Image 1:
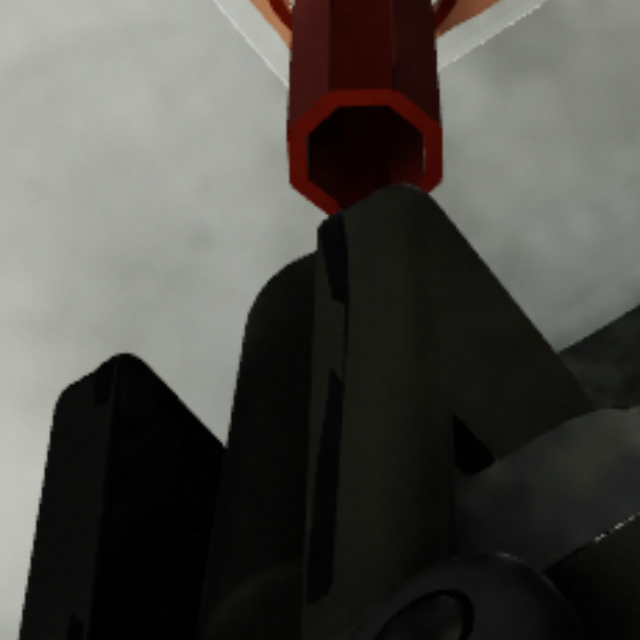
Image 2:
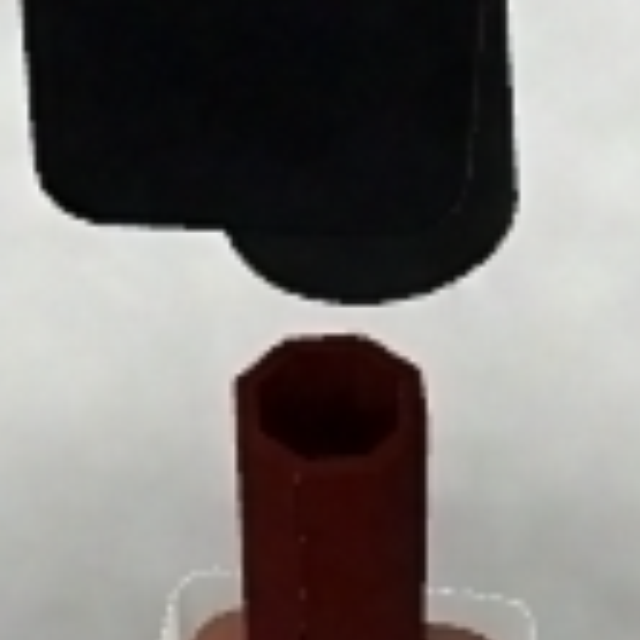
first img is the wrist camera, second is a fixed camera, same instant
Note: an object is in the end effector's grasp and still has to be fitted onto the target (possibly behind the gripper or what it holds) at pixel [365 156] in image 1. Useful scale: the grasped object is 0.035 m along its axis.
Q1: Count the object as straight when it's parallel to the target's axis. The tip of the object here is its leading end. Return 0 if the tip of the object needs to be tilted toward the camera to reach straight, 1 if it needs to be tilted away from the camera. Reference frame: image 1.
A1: 0
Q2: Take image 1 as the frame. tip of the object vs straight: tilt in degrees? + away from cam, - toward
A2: +4°
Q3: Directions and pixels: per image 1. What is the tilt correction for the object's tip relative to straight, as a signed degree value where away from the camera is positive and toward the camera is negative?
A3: -4°
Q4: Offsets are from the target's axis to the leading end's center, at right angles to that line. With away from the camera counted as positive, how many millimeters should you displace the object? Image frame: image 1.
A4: -4 mm
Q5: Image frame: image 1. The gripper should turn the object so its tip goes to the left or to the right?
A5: So the tip goes to the left.
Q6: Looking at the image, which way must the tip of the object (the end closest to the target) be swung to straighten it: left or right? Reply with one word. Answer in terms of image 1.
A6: left
